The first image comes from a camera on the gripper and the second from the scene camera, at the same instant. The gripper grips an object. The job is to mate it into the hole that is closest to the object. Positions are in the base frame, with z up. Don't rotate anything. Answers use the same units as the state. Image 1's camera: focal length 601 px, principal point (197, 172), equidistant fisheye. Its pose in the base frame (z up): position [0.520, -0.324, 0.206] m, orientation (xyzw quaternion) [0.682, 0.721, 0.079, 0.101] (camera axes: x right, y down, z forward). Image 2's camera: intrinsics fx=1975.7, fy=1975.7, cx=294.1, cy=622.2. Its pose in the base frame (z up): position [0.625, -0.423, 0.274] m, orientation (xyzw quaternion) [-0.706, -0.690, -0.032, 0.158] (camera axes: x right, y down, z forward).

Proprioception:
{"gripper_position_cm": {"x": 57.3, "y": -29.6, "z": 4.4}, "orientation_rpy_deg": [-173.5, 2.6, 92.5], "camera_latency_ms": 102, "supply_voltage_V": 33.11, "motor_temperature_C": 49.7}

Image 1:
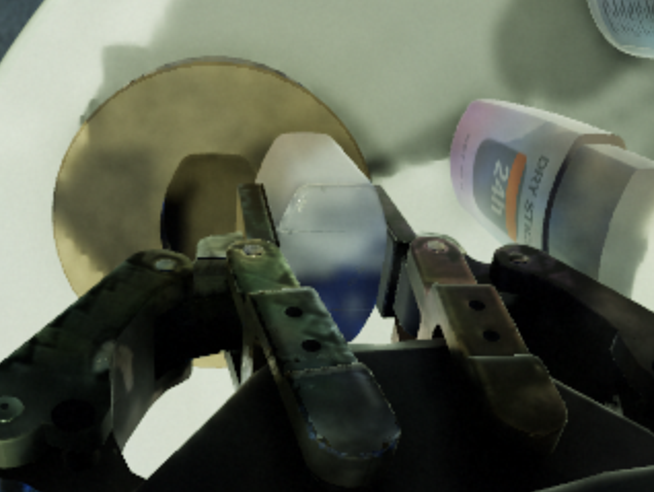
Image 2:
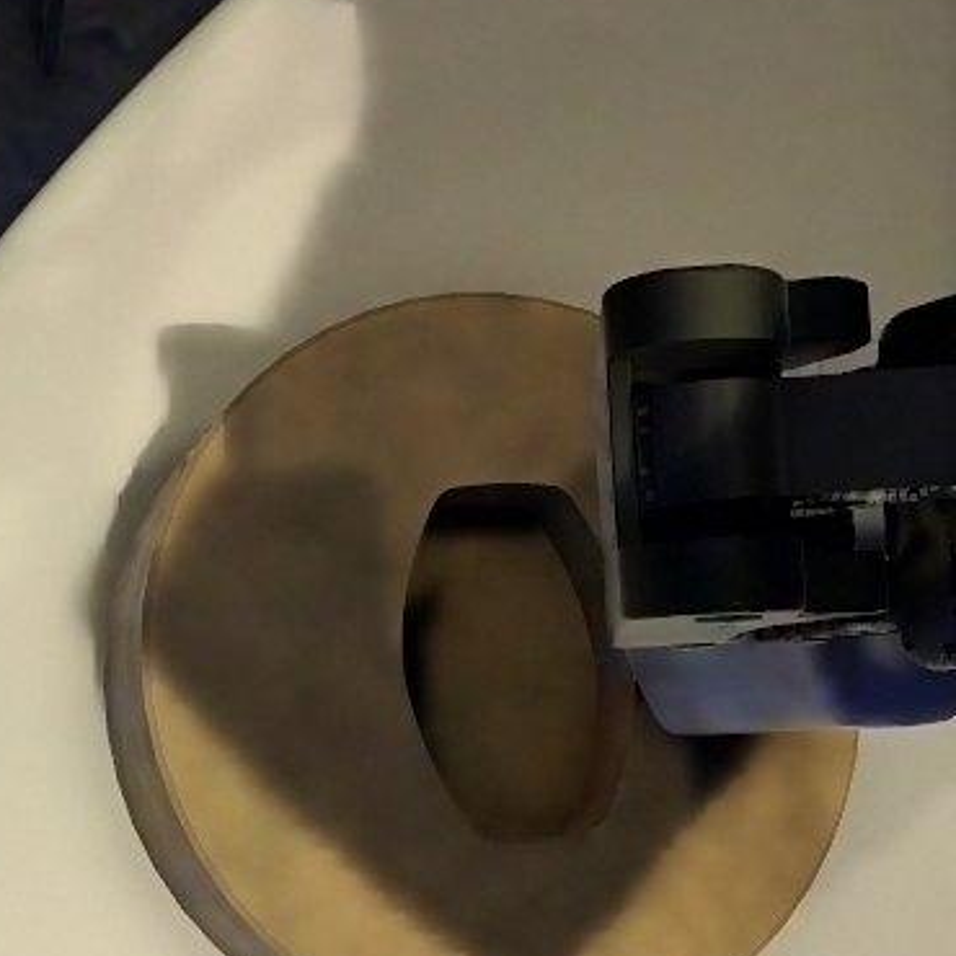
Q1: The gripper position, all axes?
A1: {"x": 57.3, "y": -29.6, "z": 4.4}
